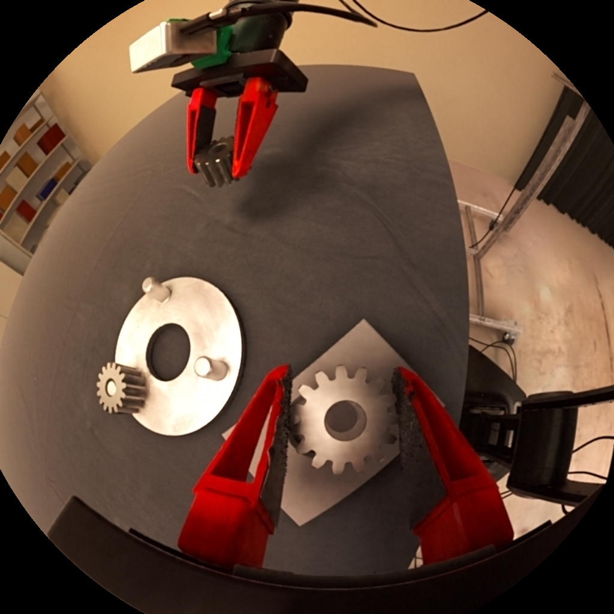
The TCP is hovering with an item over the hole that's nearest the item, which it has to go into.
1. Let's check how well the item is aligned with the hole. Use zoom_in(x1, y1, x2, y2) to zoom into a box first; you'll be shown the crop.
zoom_in(230, 280, 440, 490)
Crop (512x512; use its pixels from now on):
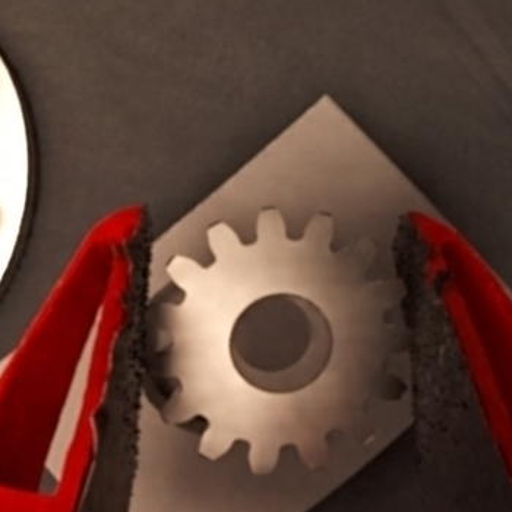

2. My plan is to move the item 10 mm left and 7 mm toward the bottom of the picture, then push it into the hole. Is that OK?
Yes. It's already straight, so go ahead.

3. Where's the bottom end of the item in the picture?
(271, 333)

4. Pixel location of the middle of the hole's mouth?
(224, 352)

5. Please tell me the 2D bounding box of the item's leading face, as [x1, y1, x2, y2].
[162, 227, 380, 438]

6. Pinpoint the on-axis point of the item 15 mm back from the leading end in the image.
(276, 339)

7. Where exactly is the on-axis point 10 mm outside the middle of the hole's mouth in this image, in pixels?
(222, 356)

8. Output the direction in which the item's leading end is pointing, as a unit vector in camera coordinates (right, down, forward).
[0.09, 0.39, 0.92]

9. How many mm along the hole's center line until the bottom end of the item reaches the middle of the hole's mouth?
Unclear from nearly end-on: probably 27 to 43 mm. A side view would help.

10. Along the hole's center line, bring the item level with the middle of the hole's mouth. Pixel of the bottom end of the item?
(266, 324)

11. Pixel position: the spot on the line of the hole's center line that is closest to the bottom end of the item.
(217, 369)
